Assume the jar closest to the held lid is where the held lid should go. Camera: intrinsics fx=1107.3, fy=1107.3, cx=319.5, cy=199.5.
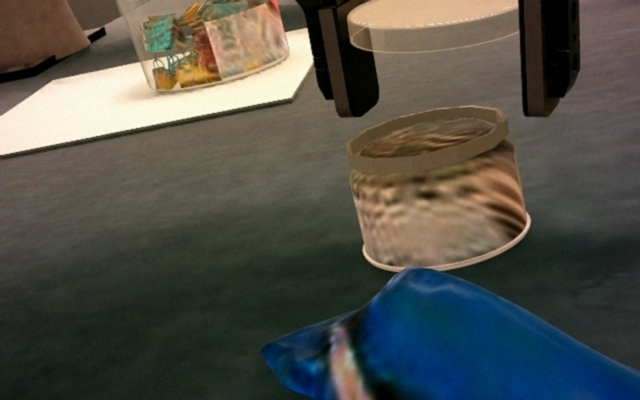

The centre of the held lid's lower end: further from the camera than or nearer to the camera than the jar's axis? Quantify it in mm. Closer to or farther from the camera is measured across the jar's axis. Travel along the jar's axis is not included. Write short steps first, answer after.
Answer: Bottom at (441, 27), jar at (424, 131)
Gap along the axis ≈ 29.4 mm
Pushed straight on, it lands at (458, 115)
Its miss has a component of 8.6 px further from the camera
Scale that way ≈ 0.82 px/mm
Offset = 8.6 / 0.82 = 10.5 mm
Final answer: 10.5 mm further
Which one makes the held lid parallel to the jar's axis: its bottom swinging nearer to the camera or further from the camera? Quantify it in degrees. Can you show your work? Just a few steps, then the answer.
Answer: If it were straight, the held lid would be seen about 80° from end-on
It's seen about 77° from end-on
Its rear end leans 80 - 77 = 3° nearer to the camera, so its bottom points further from the camera
Final answer: 3° nearer
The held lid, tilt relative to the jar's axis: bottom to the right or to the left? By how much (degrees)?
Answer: 5° left
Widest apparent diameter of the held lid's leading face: 187 px
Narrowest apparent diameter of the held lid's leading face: 42 px
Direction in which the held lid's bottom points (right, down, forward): [0.14, 0.92, 0.35]
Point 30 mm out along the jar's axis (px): (405, 39)
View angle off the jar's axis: 75°
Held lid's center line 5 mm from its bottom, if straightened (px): (438, 12)
